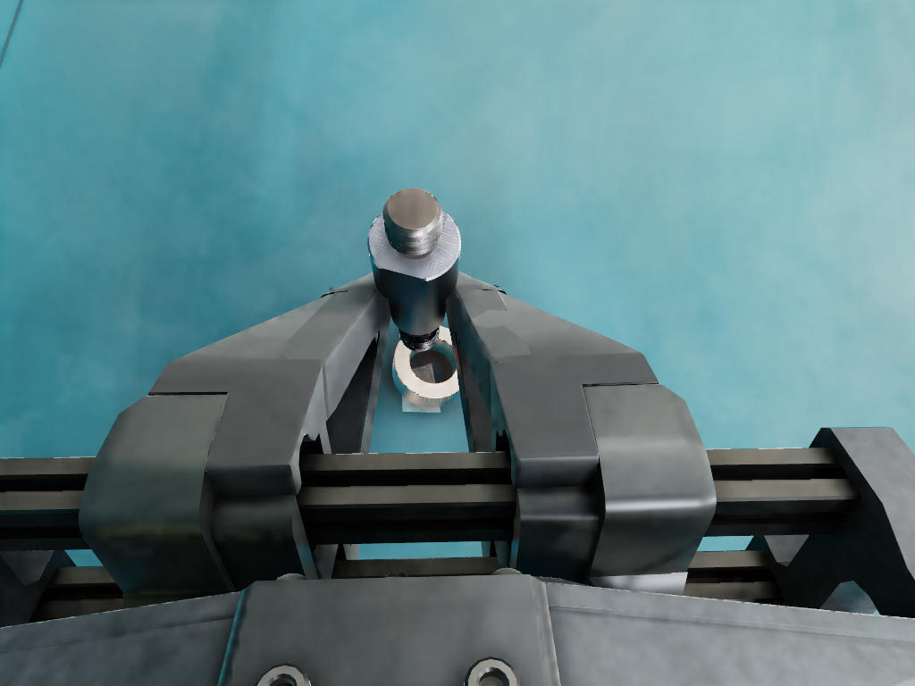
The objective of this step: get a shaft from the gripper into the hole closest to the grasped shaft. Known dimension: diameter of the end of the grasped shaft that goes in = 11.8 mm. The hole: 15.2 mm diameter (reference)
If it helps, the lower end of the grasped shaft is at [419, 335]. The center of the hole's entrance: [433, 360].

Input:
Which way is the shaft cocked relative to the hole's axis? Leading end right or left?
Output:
Right
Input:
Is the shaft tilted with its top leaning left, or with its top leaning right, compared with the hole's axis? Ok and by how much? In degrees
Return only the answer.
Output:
6 deg left
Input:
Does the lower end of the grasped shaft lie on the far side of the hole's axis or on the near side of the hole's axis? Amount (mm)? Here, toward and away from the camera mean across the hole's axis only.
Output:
2 mm to the far side
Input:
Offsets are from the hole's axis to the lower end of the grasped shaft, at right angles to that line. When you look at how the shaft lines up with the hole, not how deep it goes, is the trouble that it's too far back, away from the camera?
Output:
Yes
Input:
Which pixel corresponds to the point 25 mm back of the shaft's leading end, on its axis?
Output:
[417, 300]
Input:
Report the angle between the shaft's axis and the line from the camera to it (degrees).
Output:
22
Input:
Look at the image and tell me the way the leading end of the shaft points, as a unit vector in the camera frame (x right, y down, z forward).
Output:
[-0.04, 0.35, 0.93]
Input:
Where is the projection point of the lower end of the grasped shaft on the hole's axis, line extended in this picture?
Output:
[438, 346]
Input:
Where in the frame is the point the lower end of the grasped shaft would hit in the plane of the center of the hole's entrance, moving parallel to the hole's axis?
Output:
[416, 349]
